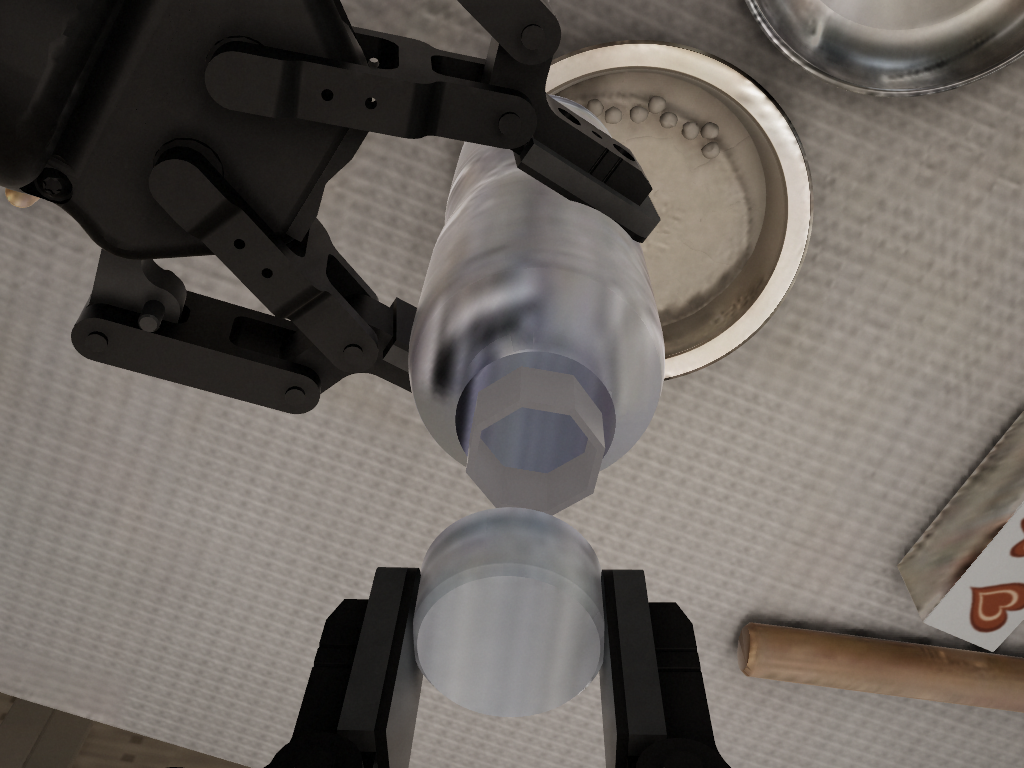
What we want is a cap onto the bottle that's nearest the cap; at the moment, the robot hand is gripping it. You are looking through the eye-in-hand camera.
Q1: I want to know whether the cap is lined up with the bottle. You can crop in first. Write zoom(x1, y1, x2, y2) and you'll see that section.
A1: zoom(350, 330, 700, 680)
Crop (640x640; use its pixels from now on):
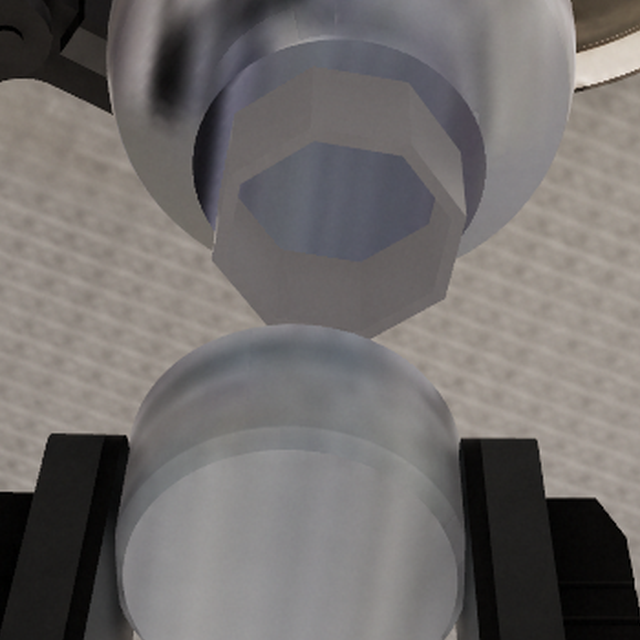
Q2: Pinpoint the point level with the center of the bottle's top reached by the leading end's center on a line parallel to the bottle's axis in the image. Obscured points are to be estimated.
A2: [301, 332]
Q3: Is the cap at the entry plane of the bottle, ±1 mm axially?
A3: No
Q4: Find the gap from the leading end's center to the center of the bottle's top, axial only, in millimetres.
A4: 20.8 mm
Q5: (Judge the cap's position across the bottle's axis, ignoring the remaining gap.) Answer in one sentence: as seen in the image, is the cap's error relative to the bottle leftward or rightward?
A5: Its error is leftward.
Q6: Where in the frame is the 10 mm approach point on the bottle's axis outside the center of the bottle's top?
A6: [335, 295]
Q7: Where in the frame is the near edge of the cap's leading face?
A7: [299, 324]
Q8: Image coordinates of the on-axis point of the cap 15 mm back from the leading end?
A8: [290, 571]
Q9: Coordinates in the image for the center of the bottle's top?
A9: [337, 238]
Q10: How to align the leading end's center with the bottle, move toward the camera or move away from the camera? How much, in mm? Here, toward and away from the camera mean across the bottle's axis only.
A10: Toward, 11.7 mm
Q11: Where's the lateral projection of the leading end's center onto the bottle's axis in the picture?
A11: [333, 362]
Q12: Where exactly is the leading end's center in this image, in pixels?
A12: [294, 462]
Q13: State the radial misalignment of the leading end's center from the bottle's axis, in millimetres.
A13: 12.1 mm
